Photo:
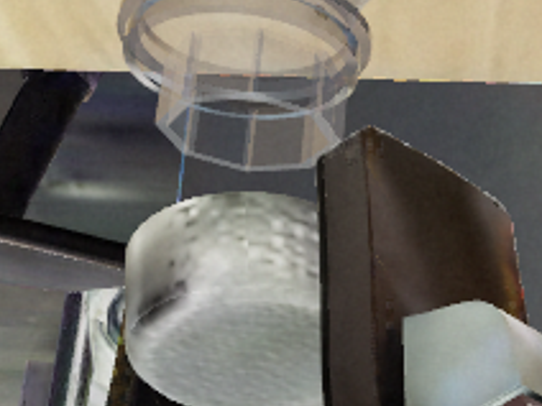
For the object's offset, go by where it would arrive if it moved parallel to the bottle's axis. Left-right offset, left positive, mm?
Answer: -2.0 mm
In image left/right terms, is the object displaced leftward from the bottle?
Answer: No
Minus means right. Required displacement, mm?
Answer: 2.0 mm
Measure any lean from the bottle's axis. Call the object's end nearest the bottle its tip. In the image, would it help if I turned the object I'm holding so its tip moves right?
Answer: Yes
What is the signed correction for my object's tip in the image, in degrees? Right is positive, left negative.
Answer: 4.1°
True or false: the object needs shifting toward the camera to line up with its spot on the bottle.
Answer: False
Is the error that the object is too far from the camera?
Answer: No
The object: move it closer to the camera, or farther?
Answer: Farther
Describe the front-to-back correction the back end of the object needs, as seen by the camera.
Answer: Leaning away from the camera
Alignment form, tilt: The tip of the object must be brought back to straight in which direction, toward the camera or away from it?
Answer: The tip must be brought back 14.9° toward the camera.
